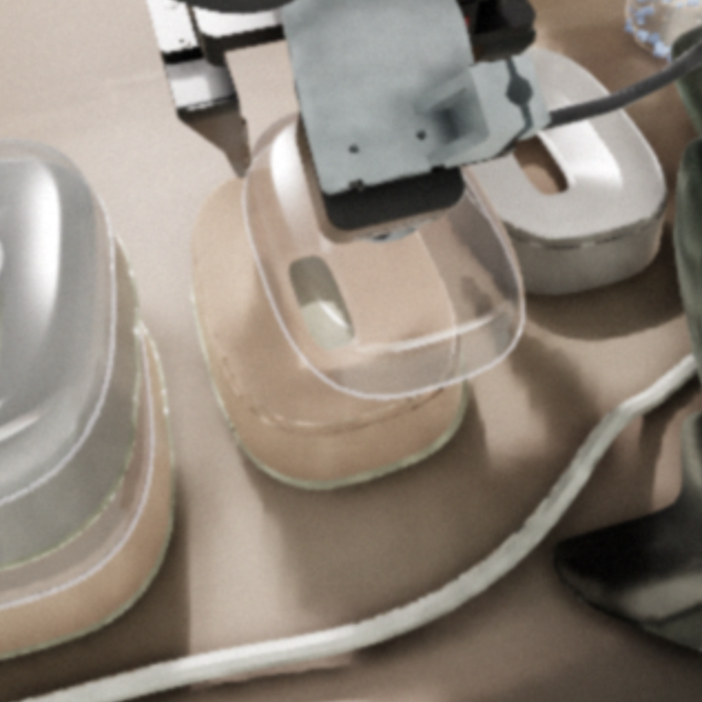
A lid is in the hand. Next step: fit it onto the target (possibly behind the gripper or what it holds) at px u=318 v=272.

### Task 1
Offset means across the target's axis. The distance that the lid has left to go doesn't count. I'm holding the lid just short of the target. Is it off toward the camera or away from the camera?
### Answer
It's off away from the camera.

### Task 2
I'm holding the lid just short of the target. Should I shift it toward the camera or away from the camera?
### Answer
I should shift it toward the camera.

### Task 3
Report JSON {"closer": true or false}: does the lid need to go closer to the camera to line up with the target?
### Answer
{"closer": true}

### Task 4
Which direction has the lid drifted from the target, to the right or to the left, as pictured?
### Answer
It has drifted to the right.

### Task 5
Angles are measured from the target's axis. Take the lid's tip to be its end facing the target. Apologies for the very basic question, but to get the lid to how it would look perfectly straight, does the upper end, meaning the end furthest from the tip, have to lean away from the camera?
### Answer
Yes

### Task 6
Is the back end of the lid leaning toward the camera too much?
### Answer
Yes

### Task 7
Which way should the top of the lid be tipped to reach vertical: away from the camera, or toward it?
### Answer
away
